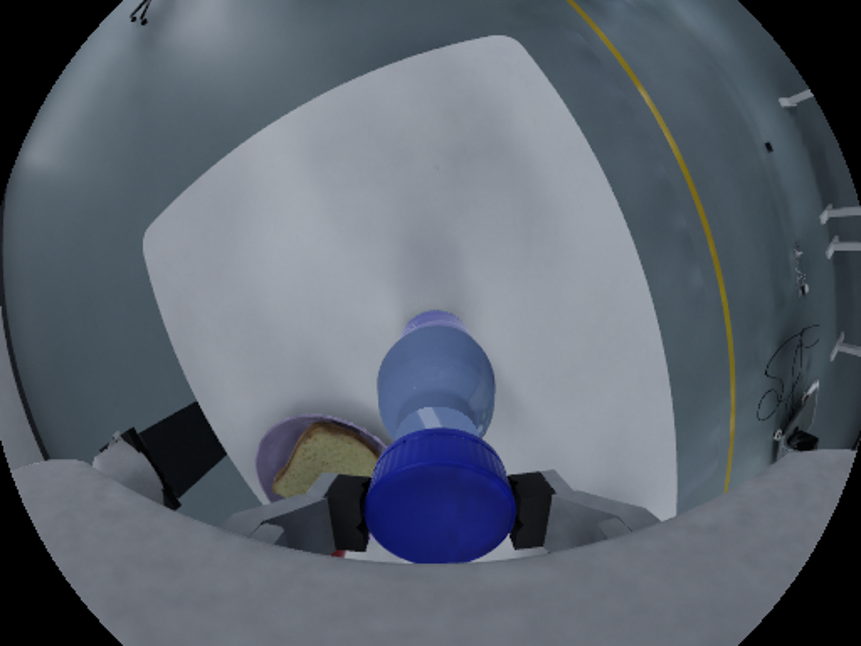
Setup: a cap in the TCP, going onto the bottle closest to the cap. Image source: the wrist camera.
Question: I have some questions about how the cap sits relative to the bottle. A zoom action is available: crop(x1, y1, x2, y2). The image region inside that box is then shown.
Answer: crop(300, 340, 520, 560)
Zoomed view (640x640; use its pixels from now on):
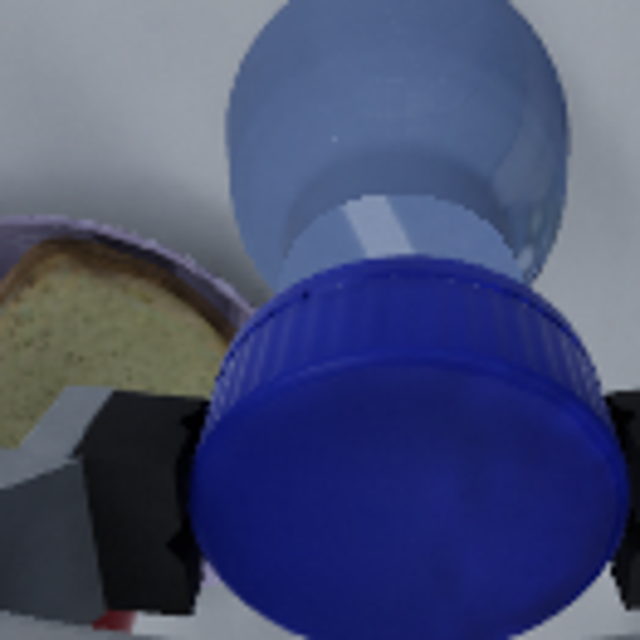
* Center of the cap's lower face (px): (407, 421)
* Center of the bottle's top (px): (403, 303)
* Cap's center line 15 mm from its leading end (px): (407, 511)
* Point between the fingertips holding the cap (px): (406, 452)
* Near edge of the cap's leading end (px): (400, 252)
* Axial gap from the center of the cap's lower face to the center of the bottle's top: 32.3 mm
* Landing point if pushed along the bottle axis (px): (401, 280)
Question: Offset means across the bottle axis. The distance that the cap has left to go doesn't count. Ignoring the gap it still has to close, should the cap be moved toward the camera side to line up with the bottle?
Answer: No
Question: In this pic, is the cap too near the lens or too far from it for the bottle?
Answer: Too near
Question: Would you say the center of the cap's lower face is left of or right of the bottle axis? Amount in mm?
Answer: Left, 0.1 mm
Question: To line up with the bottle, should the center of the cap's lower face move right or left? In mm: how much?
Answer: Right, 0.1 mm
